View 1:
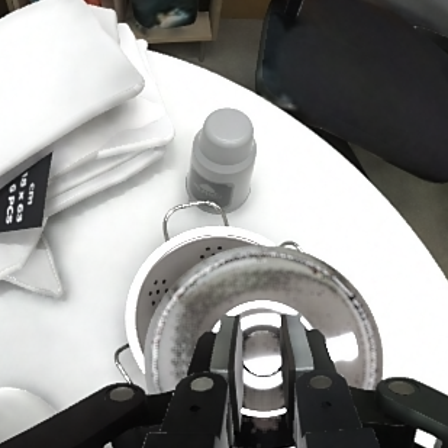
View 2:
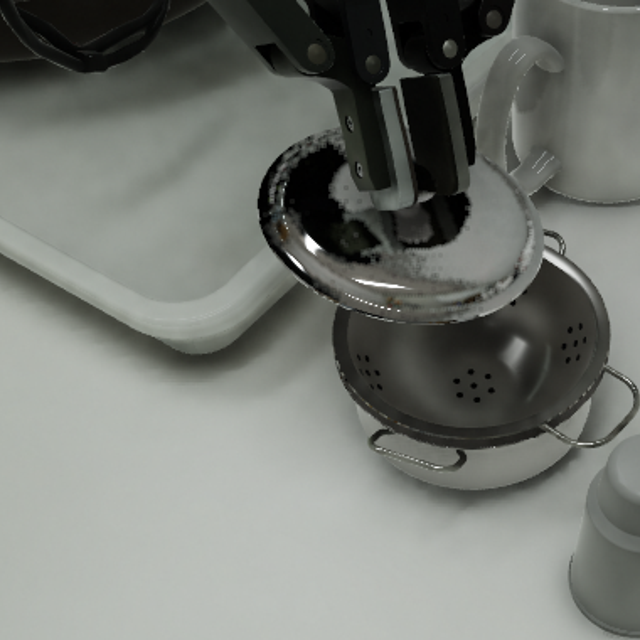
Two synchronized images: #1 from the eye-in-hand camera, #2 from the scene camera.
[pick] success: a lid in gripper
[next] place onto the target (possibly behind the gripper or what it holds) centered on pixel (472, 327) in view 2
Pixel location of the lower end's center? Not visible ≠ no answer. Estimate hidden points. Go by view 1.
(263, 358)
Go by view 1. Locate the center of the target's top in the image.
(223, 318)
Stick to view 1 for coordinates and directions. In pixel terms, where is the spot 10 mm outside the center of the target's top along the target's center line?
(224, 315)
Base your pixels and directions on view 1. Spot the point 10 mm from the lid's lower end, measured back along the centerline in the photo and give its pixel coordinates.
(263, 356)
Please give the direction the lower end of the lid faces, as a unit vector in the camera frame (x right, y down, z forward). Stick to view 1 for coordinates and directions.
[-0.06, 0.45, 0.89]
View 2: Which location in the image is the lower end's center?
(404, 220)
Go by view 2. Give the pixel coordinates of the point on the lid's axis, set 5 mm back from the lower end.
(406, 209)
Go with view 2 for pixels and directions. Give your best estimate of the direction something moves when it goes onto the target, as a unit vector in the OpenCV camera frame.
[-0.04, 0.57, 0.82]
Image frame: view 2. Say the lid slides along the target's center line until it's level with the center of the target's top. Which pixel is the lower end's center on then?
(411, 304)
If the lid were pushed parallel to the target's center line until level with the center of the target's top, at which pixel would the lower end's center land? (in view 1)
(247, 359)
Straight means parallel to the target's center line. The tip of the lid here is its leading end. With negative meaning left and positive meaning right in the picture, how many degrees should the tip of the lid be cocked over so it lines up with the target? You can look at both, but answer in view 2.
12°
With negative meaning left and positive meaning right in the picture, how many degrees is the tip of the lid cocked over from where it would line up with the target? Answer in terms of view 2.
-12°
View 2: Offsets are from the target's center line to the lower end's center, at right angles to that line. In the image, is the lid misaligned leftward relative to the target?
Yes
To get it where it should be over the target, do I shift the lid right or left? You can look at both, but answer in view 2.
right
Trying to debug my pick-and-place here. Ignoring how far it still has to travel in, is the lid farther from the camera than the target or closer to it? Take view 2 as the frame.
Farther
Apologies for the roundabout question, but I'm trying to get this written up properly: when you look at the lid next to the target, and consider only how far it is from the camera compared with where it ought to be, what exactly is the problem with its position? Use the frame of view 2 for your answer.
It's too far from the camera
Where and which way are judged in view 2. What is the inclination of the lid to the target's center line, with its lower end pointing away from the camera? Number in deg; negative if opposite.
-2
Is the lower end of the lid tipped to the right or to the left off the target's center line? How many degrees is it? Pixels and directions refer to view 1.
11° right
